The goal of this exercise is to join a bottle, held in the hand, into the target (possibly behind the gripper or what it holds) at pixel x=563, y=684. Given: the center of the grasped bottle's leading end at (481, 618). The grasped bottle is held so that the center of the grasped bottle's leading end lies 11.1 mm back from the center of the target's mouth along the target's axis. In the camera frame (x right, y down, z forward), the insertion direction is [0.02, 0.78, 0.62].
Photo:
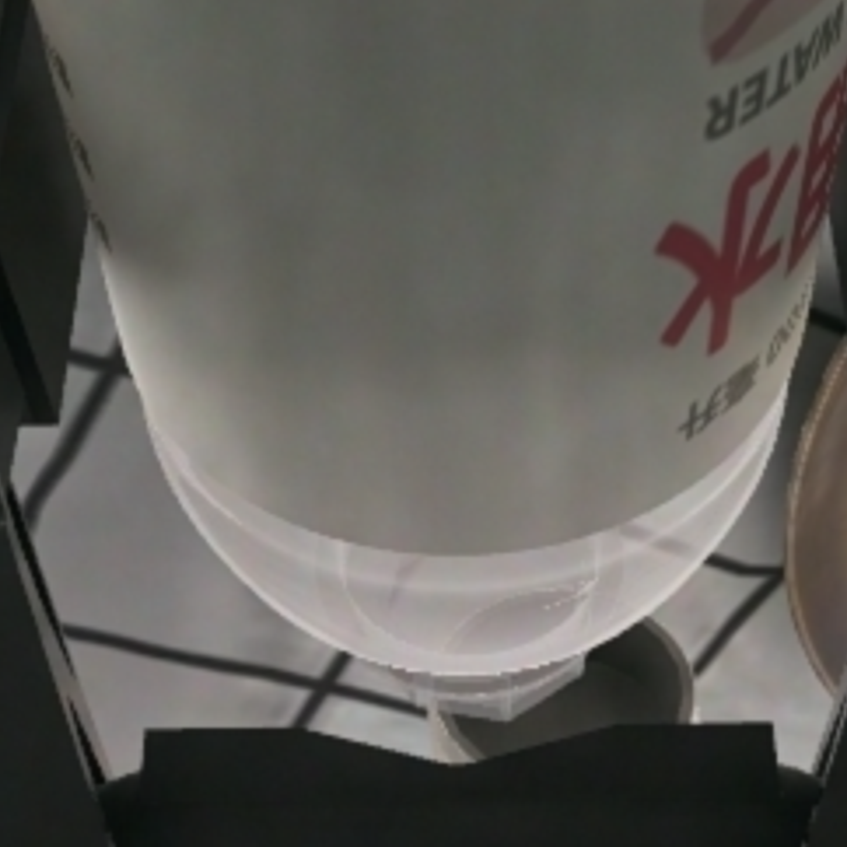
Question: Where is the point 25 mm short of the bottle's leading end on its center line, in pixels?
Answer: (478, 485)
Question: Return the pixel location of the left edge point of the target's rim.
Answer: (445, 682)
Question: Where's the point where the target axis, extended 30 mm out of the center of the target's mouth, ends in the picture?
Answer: (570, 484)
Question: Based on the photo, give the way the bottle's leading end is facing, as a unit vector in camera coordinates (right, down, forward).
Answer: [0.03, 0.63, 0.78]
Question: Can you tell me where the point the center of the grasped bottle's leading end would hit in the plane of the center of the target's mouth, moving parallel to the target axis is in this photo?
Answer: (481, 687)
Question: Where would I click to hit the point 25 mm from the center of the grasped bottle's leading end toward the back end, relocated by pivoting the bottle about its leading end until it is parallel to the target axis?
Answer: (480, 442)
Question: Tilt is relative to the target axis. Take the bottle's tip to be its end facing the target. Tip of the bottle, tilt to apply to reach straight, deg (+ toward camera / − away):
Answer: 13°
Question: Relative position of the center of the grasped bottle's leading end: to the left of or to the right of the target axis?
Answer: left
